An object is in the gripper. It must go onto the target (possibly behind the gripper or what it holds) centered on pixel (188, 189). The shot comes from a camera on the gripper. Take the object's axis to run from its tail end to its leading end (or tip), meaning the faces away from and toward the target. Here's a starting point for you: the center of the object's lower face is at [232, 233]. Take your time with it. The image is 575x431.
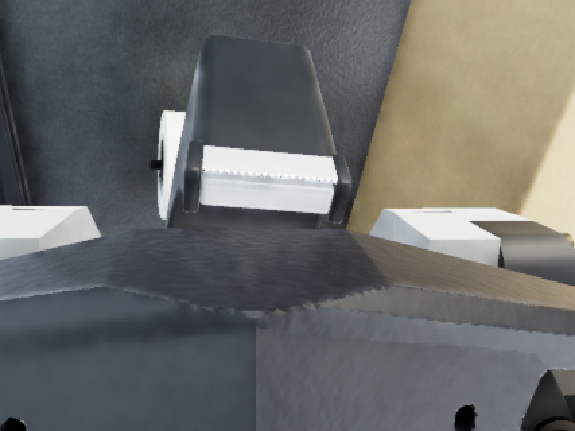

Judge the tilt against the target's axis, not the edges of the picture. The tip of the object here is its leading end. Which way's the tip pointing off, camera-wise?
Toward the camera.
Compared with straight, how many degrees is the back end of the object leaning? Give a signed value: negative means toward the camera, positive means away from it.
+8.2°
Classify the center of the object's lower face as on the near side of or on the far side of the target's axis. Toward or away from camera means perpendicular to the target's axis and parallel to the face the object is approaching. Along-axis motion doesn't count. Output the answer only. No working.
Far side
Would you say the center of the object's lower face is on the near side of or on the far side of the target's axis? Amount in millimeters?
Far side, 3 mm
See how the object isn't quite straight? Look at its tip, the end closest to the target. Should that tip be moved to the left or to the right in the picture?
Left
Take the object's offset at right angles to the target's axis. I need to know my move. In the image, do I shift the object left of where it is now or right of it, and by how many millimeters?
Left of it, 11 mm
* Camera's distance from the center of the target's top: 23.1 cm
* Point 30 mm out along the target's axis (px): [197, 224]
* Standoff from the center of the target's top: 38 mm
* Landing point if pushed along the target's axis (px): [216, 188]
